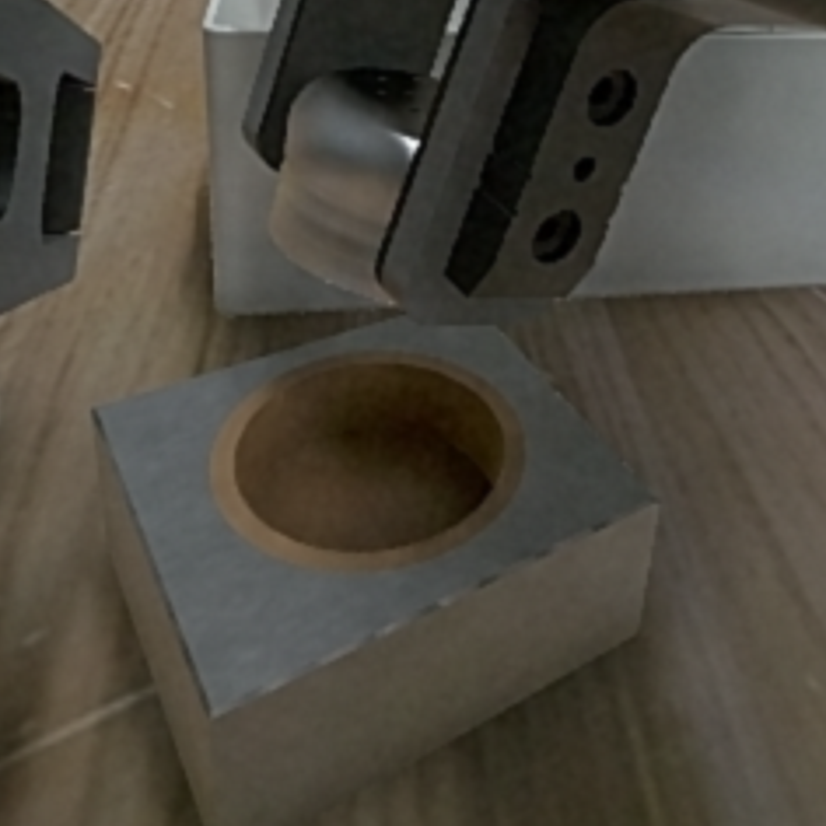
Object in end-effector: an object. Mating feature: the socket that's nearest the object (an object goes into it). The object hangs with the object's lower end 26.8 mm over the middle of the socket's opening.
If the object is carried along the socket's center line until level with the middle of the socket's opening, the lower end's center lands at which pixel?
(394, 407)
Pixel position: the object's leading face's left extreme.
(268, 218)
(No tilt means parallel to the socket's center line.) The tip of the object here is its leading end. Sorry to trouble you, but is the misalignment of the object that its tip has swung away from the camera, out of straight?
No
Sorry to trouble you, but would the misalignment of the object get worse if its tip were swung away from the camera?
No
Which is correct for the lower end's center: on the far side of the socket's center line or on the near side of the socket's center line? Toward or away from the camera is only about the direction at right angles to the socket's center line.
far side
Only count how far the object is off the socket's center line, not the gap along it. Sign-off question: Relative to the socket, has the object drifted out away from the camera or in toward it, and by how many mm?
Out away from the camera, 8 mm
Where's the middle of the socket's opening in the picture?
(372, 446)
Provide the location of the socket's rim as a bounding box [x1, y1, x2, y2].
[233, 362, 504, 552]
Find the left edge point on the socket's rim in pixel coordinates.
(234, 451)
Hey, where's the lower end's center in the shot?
(399, 245)
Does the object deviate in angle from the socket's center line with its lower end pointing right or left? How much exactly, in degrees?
left, 13°
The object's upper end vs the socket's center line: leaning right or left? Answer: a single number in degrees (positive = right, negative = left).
13
